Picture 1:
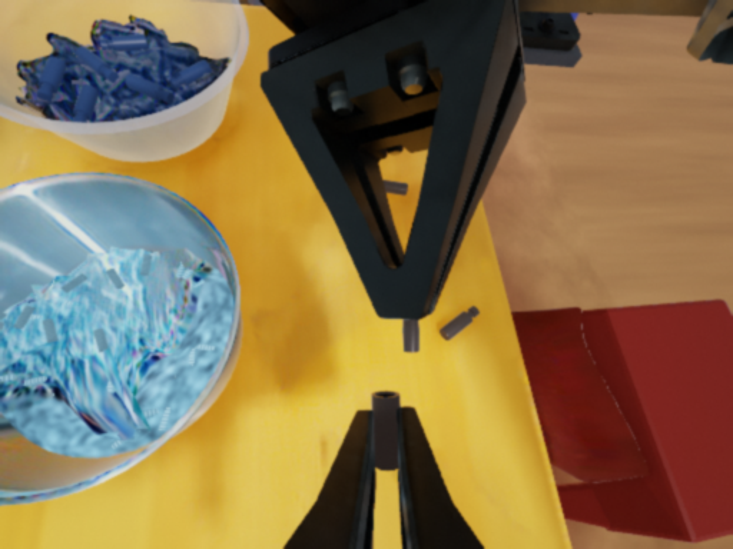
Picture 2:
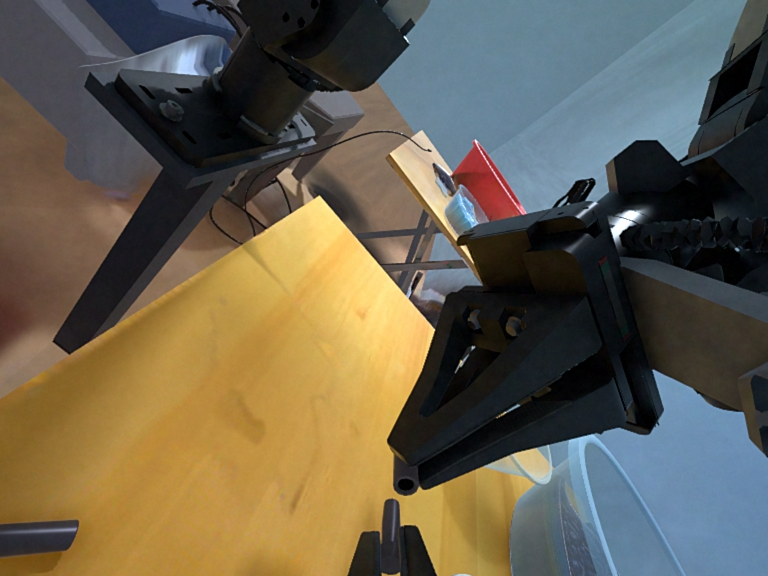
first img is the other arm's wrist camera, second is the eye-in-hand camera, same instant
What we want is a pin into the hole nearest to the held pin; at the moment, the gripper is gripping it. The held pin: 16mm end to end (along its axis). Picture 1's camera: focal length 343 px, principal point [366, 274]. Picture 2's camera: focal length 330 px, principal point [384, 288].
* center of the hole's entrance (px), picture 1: [385, 394]
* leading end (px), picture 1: [411, 351]
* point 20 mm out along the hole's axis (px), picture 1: [384, 326]
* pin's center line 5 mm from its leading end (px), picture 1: [411, 334]
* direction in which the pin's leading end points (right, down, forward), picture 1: [0.02, 0.99, -0.11]
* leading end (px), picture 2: [391, 504]
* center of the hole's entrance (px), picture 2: [405, 486]
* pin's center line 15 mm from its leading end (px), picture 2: [390, 561]
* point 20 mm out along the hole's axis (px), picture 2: [406, 550]
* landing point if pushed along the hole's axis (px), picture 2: [392, 469]
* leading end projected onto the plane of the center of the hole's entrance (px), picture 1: [412, 393]
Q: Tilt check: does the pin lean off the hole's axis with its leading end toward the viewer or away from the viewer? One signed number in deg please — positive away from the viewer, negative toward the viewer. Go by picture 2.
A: 0
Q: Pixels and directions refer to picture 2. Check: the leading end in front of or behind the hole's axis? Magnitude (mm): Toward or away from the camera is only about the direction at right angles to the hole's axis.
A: in front, 6.9 mm
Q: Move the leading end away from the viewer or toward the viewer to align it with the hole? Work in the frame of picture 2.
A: away
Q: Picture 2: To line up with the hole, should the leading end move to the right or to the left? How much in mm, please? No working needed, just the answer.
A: right, 4.3 mm
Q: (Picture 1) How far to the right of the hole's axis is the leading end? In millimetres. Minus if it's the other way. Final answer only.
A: +8.1
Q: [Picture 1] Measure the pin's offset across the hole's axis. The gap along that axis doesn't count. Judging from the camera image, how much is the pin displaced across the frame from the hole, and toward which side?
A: 8.1 mm toward the right
